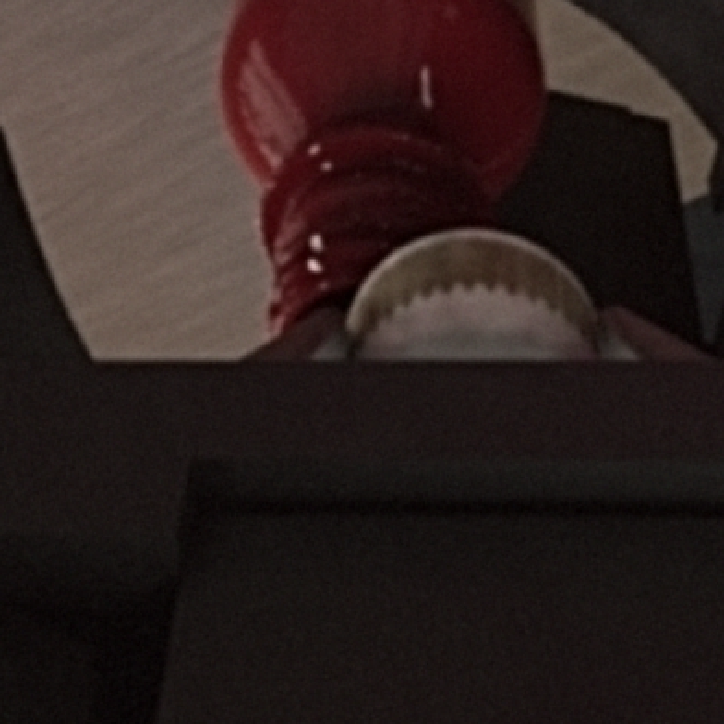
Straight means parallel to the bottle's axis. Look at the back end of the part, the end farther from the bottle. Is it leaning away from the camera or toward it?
Toward it
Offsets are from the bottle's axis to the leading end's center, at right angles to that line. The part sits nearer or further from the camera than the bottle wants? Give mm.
Nearer, 8.8 mm.
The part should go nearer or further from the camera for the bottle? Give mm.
Further, 8.8 mm.
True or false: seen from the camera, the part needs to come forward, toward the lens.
False
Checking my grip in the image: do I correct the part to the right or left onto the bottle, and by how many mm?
Left, 12.4 mm
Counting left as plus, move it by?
12.4 mm
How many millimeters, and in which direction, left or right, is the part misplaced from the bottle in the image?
12.4 mm, right
